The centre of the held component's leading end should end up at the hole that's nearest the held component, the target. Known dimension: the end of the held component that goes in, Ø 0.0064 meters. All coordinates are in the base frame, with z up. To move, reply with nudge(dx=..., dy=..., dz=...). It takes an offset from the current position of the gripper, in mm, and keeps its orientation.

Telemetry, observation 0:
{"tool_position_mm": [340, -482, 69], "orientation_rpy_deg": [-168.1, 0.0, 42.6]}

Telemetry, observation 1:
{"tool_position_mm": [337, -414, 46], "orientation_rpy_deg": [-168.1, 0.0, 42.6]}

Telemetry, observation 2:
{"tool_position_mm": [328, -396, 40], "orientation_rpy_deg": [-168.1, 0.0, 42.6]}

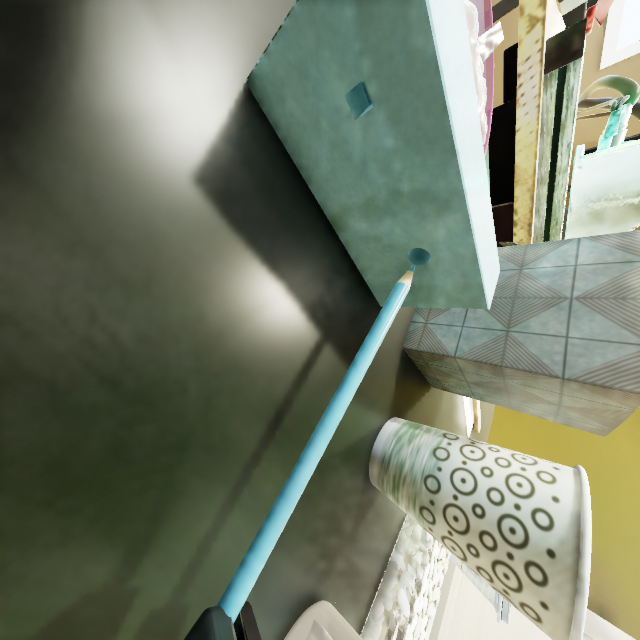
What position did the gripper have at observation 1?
[337, -414, 46]
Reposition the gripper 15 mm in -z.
nudge(dx=0, dy=0, dz=-15)
